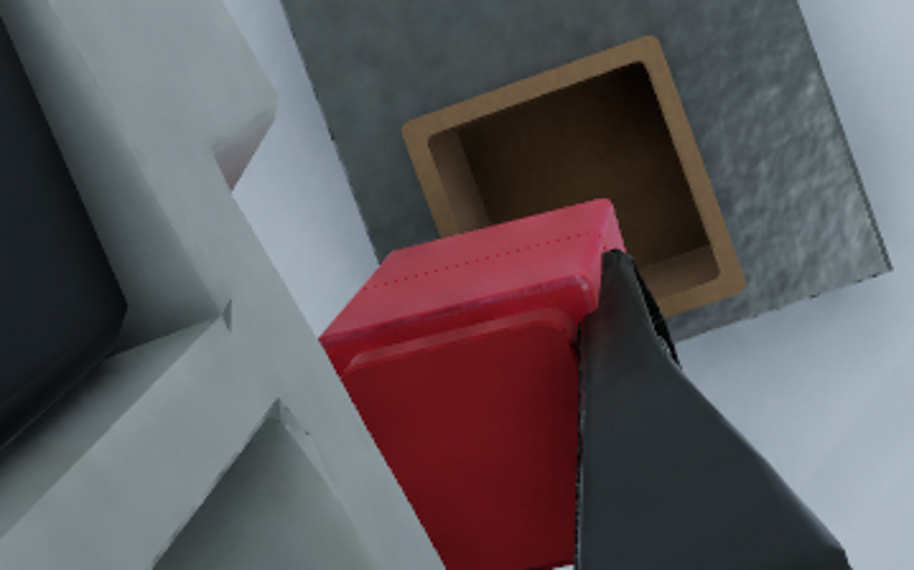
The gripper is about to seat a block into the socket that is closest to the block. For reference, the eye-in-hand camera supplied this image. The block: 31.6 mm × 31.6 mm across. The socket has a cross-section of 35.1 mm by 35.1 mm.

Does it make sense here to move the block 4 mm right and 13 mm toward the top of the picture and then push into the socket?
No. Swing the block's tail end 2 deg toward the top of the picture, pivoting on its leading end. Twist it 5 deg counterclockwise, as seen from its tail end. Then make that move, and push it straight in.

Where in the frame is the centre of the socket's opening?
(573, 207)

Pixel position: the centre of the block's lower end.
(528, 335)

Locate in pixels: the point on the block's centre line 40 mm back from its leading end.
(480, 457)

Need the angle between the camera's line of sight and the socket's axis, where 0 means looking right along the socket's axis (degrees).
12 deg

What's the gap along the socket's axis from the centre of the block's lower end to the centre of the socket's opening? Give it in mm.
Unclear when looking along the axis: about 17 to 39 mm. A side view would help.

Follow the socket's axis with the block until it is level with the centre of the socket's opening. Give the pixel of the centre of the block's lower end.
(544, 290)

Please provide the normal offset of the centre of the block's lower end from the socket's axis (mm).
14 mm
